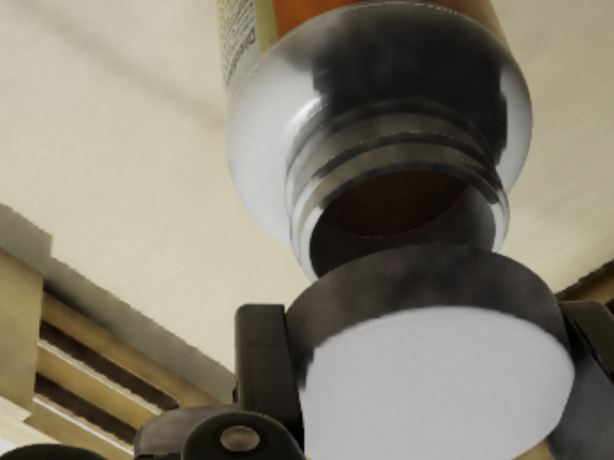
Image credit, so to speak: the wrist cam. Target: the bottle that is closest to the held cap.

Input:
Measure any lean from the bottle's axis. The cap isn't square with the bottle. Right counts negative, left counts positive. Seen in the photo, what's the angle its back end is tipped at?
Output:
3°

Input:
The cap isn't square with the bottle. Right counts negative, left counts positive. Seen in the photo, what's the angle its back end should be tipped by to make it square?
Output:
-3°

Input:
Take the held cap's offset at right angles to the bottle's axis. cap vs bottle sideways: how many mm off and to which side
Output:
1.3 mm, left

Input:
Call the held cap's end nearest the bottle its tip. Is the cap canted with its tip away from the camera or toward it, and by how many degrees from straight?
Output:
Tip toward the camera, 3°

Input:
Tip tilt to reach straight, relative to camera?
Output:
3° away from the camera.

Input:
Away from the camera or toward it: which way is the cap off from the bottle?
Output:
toward
